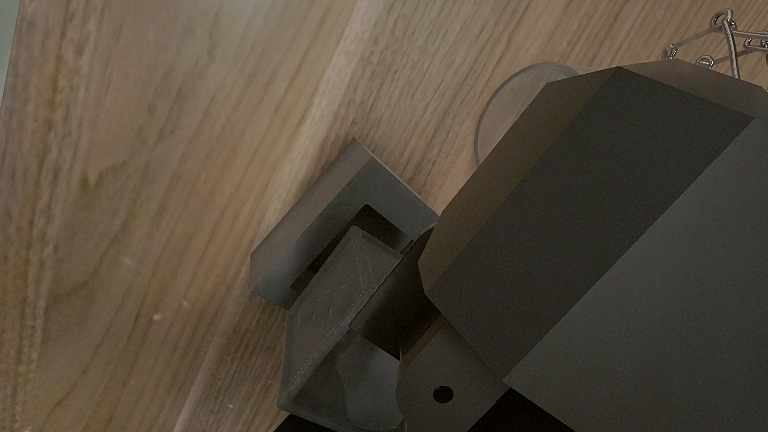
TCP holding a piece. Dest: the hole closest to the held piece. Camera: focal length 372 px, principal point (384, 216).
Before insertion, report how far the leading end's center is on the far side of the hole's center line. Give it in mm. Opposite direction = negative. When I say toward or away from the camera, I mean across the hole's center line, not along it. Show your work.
Leading end at (366, 296), hole at (367, 273)
Gap along the axis ≈ 13.4 mm
Pushed straight in, it lands at (359, 280)
Its miss has a component of 3.0 px farther from the camera
Scale that way ≈ 1.55 px/mm
Offset = 3.0 / 1.55 = 1.9 mm
Final answer: 1.9

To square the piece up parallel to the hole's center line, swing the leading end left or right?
Left

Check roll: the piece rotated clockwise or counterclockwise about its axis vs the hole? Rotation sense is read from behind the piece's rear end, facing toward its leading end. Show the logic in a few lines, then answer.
Across its leading end, its midline runs from (333, 337) to (400, 253)
Matched to the hole, that would run from (328, 334) to (405, 256)
So it's rolled about 6° counterclockwise
Final answer: Counterclockwise

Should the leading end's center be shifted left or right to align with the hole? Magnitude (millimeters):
5.5 mm right

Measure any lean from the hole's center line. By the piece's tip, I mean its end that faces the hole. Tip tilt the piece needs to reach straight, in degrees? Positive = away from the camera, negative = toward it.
-8°

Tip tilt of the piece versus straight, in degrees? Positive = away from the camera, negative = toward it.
+8°
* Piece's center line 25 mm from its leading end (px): (374, 329)
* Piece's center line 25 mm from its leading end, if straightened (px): (381, 332)
